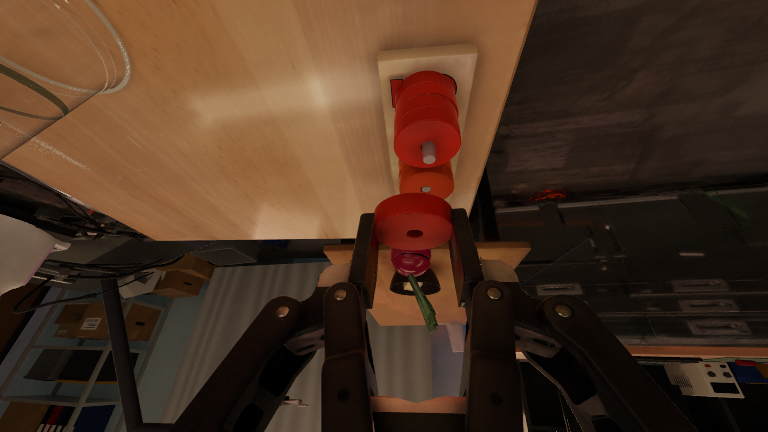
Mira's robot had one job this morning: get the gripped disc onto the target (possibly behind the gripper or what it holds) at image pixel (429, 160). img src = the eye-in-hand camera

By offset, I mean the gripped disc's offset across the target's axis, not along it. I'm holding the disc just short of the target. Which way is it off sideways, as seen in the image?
Left.

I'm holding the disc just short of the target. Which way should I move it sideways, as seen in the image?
Right.
